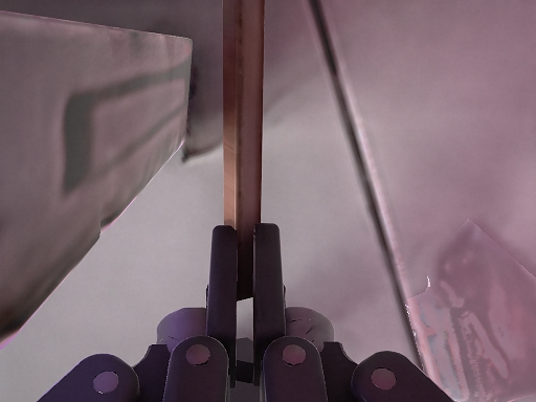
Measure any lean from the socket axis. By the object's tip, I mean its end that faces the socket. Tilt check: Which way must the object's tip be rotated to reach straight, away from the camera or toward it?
The tip must be rotated 8° away from the camera.
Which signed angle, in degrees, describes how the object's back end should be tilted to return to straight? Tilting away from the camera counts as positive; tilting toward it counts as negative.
-8°
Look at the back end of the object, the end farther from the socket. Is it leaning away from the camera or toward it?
Away
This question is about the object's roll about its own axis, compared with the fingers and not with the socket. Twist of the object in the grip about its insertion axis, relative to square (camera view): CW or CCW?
CCW
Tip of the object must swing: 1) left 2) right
1
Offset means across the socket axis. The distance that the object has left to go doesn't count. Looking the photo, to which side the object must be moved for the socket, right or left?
Right
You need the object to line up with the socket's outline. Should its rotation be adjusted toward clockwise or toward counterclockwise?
It should be adjusted toward clockwise.
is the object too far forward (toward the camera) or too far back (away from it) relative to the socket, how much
too far forward, 3.6 mm
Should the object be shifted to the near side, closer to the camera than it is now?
No
